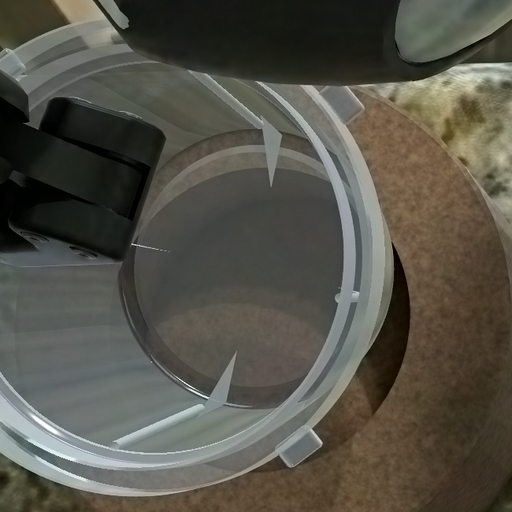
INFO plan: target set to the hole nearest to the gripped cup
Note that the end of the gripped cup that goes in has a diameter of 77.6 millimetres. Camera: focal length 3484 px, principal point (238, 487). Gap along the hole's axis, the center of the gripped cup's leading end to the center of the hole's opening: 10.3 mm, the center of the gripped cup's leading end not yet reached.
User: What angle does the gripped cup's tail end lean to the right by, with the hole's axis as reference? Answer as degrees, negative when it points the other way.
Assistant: 4

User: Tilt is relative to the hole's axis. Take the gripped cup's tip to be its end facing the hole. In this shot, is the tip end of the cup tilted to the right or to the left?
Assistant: It's tilted to the left.

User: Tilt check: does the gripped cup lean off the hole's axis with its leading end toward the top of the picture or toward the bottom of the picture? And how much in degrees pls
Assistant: 10 degrees up

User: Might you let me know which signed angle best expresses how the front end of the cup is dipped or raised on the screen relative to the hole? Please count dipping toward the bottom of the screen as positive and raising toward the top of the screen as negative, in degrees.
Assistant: -10°

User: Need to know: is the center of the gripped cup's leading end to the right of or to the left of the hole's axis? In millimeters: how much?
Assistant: 2 mm right

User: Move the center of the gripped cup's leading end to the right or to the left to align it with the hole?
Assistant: Left

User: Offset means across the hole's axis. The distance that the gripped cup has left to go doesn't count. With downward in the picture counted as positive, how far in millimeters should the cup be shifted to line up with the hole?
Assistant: +11 mm

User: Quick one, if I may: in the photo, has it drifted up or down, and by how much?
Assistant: Up, 11 mm

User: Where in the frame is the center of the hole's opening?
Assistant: (258, 319)

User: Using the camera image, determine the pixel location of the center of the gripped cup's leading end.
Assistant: (256, 269)

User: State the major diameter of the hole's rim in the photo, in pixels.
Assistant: 309

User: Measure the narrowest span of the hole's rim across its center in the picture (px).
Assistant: 294

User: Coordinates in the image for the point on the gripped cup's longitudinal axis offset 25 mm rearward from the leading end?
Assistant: (240, 268)

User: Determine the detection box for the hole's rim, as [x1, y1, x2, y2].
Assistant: [109, 168, 409, 471]

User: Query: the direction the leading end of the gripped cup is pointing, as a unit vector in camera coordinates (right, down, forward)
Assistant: [0.17, -0.04, 0.98]

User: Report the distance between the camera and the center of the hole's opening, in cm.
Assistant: 90.9 cm

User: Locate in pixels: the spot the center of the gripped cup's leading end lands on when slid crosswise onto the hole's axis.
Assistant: (248, 312)

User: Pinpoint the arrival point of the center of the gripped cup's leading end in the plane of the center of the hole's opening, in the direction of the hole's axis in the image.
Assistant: (265, 277)
